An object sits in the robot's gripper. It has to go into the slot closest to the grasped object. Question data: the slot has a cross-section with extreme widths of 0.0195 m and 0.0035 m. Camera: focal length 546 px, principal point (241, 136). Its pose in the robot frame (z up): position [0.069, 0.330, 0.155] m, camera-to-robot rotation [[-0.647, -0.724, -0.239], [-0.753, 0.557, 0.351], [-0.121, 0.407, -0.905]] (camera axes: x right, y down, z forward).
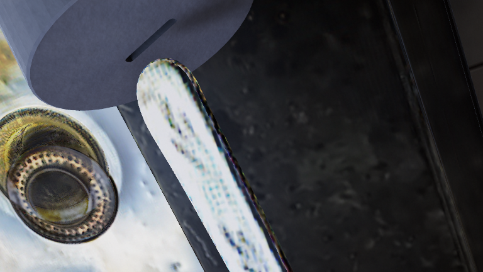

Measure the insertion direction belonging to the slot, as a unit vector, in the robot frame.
[0.86, 0.00, -0.51]
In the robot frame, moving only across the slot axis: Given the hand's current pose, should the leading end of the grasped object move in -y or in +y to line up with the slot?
-y
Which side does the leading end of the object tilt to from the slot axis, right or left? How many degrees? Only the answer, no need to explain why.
2 degrees right
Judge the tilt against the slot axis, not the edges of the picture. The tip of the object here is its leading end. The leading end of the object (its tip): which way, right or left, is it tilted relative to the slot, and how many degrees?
Right, 2°
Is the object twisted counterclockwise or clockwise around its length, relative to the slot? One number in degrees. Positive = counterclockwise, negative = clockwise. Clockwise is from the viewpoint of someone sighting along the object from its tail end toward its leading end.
-1
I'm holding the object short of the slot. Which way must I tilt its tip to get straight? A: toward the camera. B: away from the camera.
B
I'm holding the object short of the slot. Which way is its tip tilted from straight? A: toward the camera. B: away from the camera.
A
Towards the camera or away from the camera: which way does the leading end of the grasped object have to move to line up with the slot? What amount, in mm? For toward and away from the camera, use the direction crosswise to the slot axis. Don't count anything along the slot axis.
4 mm away
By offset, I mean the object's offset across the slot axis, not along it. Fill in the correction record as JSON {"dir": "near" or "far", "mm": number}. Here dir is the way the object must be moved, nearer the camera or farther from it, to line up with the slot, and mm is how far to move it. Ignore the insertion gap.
{"dir": "far", "mm": 4}
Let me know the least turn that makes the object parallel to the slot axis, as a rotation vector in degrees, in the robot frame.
[2, 4, 3]
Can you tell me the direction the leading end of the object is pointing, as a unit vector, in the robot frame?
[0.89, -0.06, -0.46]
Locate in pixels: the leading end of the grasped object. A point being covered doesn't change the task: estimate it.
(150, 62)
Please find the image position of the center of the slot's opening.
(150, 40)
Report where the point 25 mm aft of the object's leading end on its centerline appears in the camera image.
(192, 143)
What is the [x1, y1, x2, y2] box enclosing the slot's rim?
[125, 18, 176, 61]
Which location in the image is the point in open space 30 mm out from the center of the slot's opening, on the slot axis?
(201, 129)
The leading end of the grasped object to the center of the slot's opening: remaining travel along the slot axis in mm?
8 mm
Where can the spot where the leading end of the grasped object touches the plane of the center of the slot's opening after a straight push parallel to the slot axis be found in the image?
(137, 40)
